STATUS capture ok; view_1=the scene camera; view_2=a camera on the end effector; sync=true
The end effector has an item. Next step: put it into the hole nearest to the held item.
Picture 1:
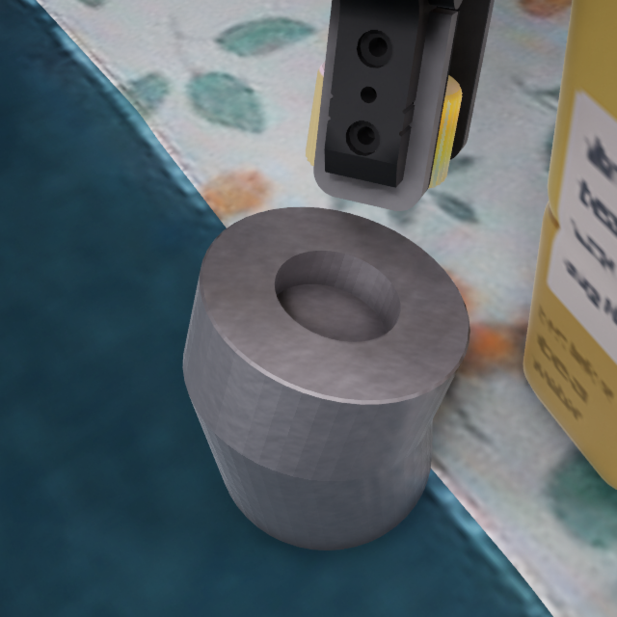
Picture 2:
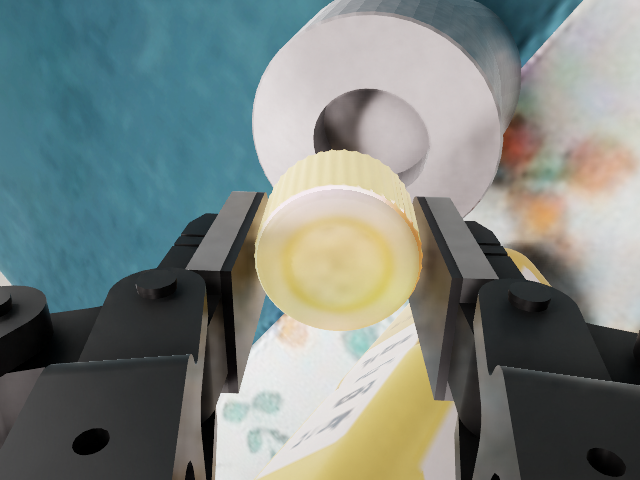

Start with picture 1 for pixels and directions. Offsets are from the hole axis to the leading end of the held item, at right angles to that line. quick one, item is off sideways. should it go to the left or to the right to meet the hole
to the right

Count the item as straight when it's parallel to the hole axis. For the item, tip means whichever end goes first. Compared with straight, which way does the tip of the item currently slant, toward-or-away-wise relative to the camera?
Toward the camera

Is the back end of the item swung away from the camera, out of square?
Yes

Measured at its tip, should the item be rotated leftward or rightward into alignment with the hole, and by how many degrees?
Leftward, 8°

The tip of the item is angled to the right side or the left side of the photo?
It is angled to the right side.

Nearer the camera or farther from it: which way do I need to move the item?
Nearer the camera.
